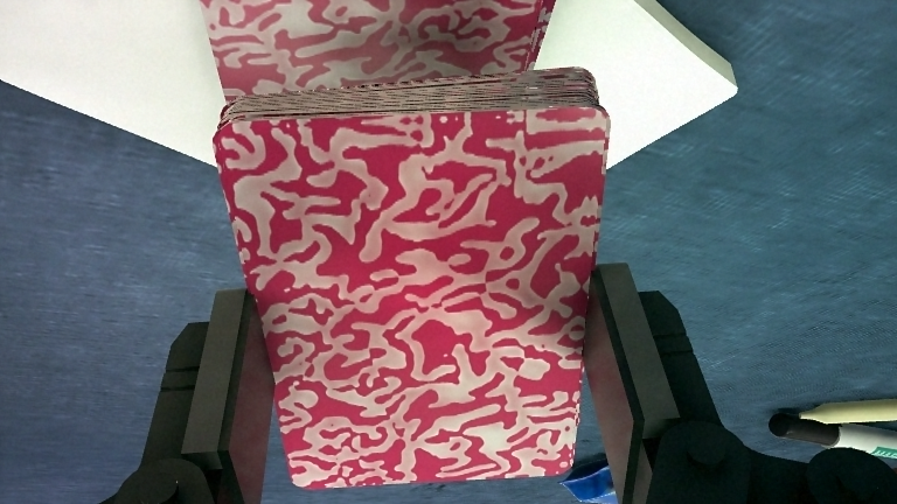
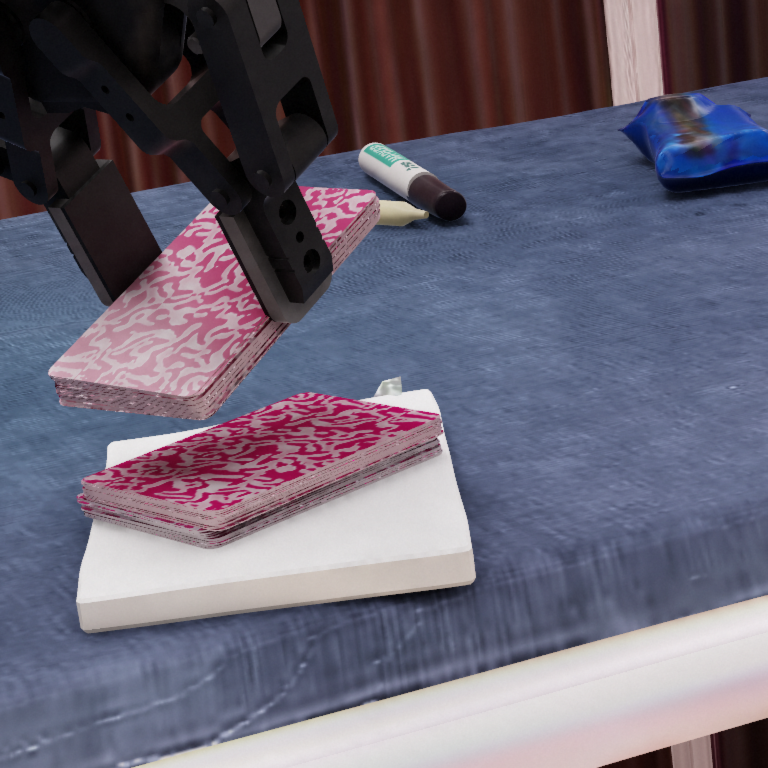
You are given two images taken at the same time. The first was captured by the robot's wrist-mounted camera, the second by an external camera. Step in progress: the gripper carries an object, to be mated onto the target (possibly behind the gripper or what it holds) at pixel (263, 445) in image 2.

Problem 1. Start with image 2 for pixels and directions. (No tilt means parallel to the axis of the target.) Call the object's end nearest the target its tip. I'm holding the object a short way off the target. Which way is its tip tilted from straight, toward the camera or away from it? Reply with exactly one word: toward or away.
away
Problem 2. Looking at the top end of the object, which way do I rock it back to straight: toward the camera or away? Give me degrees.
Away from the camera, 18°
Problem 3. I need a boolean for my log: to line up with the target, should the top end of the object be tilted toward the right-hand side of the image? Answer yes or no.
yes
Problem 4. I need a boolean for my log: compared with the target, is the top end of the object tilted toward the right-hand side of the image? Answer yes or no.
no
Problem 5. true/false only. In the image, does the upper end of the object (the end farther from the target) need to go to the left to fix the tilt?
false
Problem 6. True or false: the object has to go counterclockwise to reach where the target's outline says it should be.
False.
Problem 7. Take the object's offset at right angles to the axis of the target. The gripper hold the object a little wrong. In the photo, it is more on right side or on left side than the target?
Left side
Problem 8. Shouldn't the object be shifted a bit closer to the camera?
Yes
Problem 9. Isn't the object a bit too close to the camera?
No
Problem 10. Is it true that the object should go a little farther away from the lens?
No
